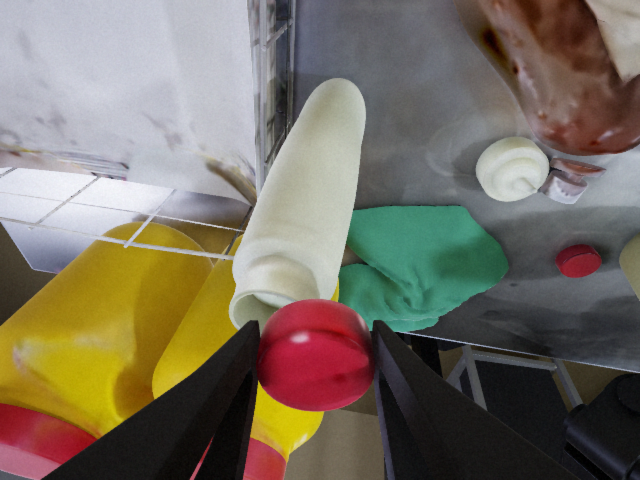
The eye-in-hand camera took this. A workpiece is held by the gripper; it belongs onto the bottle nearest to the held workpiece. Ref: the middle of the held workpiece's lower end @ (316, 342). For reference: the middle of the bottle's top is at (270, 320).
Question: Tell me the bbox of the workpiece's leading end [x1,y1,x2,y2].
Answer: [261, 298, 370, 380]
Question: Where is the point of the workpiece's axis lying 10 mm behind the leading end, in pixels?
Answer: (315, 365)
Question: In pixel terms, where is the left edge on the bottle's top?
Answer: (227, 310)
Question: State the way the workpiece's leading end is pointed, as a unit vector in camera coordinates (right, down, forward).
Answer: [0.00, -0.45, 0.89]
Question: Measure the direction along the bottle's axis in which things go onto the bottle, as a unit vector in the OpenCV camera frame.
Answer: [0.14, -0.62, 0.78]
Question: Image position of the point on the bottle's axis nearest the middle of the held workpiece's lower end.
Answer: (265, 336)
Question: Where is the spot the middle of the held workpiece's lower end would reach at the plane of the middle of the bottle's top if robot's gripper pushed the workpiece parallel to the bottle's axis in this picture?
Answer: (318, 325)
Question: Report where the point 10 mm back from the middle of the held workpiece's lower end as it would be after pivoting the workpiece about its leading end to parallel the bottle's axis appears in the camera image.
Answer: (311, 368)
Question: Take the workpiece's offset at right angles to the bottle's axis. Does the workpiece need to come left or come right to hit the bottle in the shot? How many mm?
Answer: Left, 18 mm
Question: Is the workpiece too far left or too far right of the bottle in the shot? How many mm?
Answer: Right, 18 mm
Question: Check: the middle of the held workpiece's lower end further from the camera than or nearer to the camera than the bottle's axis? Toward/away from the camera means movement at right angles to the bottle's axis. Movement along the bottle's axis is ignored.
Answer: nearer
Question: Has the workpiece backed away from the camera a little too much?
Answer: No
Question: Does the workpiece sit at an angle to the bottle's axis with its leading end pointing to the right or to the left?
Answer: left
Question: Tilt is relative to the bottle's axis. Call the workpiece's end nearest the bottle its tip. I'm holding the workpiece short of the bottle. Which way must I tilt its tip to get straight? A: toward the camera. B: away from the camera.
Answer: A
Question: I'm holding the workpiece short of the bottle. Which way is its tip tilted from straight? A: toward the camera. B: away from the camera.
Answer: B
